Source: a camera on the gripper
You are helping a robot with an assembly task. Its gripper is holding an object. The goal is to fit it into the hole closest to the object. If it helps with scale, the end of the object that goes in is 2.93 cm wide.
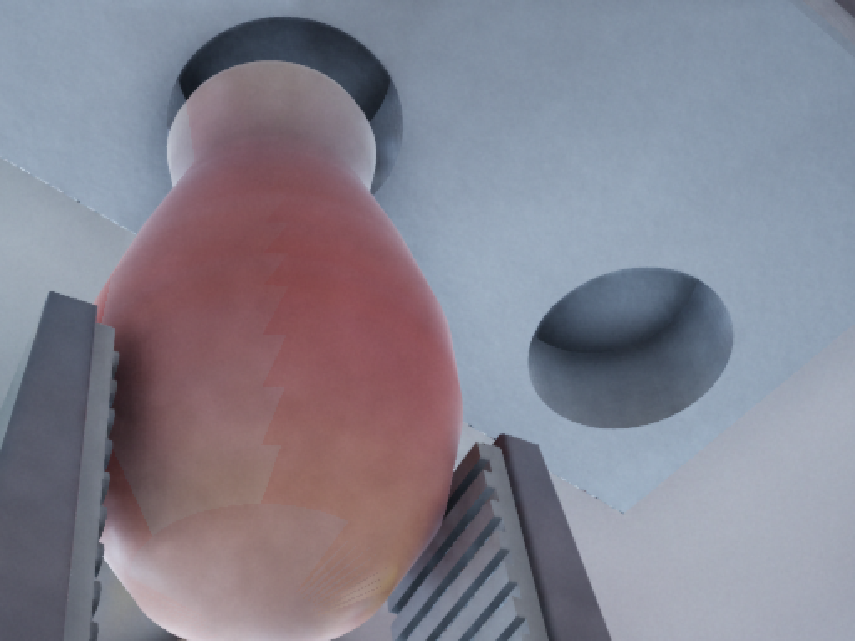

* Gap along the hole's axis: 4.2 mm
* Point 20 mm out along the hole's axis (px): (286, 204)
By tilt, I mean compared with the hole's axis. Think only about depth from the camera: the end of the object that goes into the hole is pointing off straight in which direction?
Toward the camera
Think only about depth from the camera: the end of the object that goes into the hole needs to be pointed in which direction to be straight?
Away from the camera
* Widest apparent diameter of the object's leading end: 199 px
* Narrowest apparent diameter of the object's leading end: 163 px
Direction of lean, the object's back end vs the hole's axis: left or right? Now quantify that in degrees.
Left, 1°
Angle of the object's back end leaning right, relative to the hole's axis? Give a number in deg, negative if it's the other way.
-1
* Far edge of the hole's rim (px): (285, 231)
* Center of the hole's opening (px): (285, 129)
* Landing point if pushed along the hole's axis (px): (272, 129)
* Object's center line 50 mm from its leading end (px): (266, 422)
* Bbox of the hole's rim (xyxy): [166, 16, 402, 229]
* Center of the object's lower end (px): (272, 143)
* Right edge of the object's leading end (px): (371, 144)
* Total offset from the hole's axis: 1.8 mm
